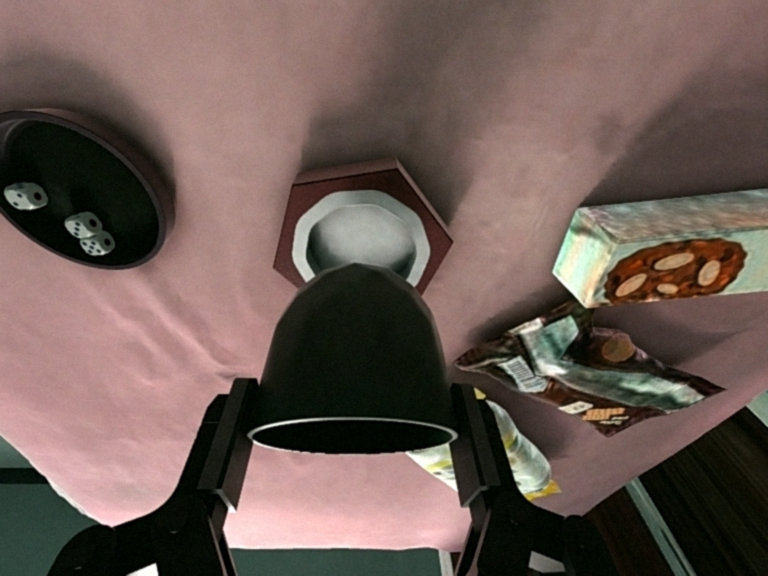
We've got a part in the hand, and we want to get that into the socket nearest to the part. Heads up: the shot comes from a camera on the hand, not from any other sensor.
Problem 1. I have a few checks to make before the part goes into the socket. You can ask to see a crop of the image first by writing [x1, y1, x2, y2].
[160, 120, 600, 560]
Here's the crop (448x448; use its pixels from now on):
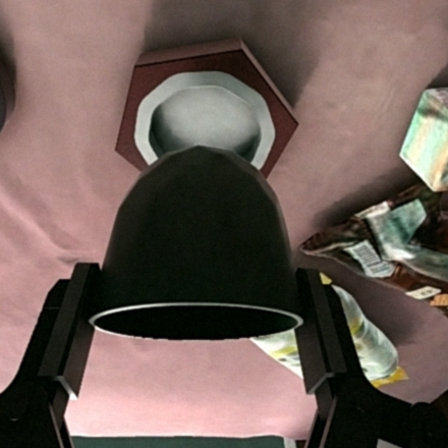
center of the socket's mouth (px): (205, 138)
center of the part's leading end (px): (203, 173)
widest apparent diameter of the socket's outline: 113 px
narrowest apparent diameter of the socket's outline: 95 px
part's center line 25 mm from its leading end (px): (202, 220)
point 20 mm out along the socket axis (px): (204, 158)
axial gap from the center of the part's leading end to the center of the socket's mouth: 31 mm
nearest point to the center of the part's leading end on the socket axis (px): (203, 171)
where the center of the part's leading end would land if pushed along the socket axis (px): (205, 140)
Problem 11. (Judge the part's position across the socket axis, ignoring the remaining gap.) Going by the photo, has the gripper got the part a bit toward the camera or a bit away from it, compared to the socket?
A bit away from the camera, 1 mm.
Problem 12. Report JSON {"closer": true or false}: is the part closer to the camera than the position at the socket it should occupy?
{"closer": false}
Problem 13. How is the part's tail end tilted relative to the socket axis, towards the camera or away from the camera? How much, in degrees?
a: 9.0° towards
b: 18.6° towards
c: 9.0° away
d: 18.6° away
d
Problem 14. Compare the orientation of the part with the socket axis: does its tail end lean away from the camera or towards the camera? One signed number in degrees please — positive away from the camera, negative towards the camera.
18.6
